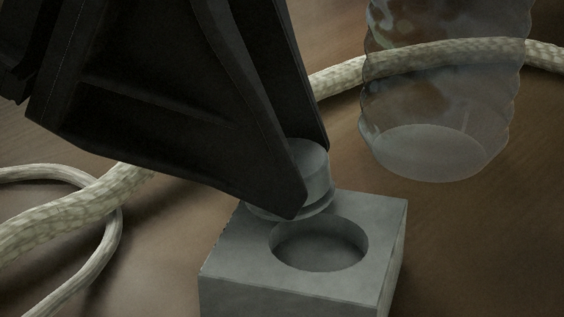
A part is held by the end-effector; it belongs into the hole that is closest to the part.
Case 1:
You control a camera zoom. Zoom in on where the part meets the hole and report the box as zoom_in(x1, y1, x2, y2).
zoom_in(140, 10, 430, 300)
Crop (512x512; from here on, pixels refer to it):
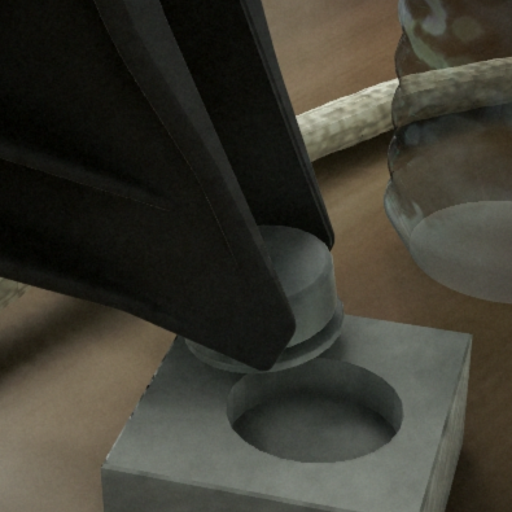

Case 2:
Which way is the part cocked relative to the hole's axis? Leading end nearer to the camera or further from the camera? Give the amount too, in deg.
2.7° further

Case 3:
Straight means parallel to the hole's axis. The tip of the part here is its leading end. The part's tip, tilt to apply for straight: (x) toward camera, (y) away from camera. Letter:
x

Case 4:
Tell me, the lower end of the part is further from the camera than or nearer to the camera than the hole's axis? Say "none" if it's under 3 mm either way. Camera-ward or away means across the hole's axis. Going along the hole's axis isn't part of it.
Further

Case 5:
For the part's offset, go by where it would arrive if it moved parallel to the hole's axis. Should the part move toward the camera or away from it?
toward

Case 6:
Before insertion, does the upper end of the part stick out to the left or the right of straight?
left

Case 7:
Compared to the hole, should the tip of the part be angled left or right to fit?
Left.
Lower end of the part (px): [264, 324]
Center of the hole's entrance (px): [314, 407]
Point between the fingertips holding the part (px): [305, 298]
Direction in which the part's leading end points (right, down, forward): [0.14, 0.81, 0.56]
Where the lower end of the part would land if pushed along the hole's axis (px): [264, 335]
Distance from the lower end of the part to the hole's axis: 24 mm
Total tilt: 8.3°
